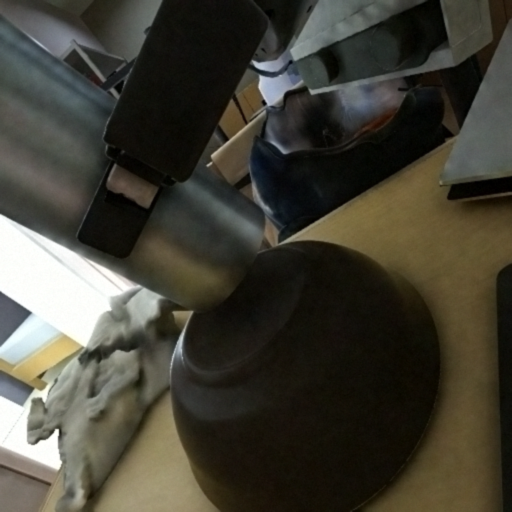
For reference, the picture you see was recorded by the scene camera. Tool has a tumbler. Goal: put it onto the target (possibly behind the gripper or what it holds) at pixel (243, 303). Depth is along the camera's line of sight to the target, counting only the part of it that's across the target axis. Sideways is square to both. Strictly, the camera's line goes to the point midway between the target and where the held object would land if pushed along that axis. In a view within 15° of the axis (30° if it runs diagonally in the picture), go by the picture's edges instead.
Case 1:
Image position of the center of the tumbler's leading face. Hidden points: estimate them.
(224, 256)
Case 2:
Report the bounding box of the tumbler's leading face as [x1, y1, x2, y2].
[189, 205, 266, 313]
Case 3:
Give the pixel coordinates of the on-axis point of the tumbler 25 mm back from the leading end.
(192, 236)
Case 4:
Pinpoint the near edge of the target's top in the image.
(273, 339)
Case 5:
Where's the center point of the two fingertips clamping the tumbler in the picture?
(108, 236)
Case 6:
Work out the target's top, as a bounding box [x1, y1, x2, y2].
[190, 254, 303, 368]
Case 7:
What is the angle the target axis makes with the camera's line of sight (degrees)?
58.1
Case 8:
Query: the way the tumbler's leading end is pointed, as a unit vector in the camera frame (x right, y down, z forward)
[0.74, 0.49, 0.47]
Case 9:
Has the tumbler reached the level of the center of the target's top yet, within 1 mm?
No
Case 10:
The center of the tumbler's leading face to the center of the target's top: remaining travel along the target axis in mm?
30.7 mm
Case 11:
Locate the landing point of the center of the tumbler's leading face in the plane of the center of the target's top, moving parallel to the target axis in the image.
(250, 286)
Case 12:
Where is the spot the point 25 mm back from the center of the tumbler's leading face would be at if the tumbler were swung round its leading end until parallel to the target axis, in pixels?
(199, 228)
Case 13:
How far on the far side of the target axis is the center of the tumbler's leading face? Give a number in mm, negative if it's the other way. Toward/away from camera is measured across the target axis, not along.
+10.7
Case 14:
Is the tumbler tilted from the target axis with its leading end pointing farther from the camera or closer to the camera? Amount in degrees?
0.6 degrees farther
